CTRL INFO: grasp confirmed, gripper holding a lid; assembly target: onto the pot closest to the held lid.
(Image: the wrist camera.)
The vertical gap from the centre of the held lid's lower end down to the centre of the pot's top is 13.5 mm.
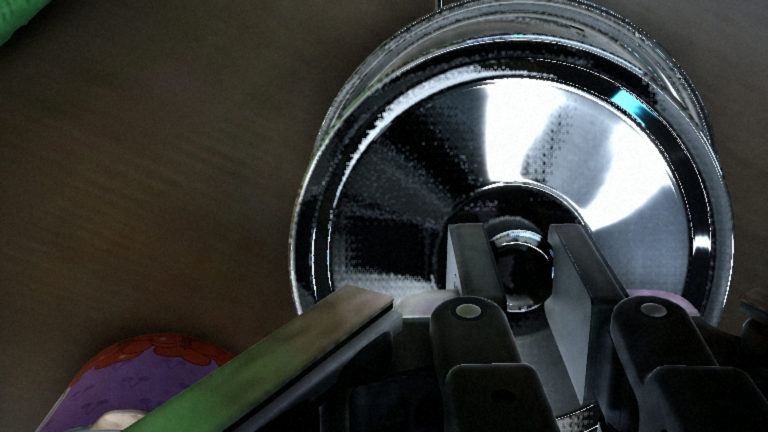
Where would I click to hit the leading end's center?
[509, 258]

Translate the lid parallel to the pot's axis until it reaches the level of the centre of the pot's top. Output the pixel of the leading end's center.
[498, 240]

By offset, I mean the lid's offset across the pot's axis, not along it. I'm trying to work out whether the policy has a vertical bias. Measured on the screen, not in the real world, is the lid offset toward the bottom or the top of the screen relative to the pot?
Bottom

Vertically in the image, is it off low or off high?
Low

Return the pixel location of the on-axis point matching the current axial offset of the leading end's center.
[527, 224]

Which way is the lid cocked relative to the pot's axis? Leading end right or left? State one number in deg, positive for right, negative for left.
3

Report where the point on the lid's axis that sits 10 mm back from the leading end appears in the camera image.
[516, 270]

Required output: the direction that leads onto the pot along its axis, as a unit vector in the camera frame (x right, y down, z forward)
[-0.05, -0.27, 0.96]

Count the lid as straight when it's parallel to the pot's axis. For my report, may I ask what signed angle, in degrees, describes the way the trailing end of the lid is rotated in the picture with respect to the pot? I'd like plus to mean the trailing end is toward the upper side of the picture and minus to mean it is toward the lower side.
+4°

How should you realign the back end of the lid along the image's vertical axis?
Tilt it down

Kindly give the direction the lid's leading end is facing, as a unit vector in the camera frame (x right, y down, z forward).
[0.00, -0.20, 0.98]
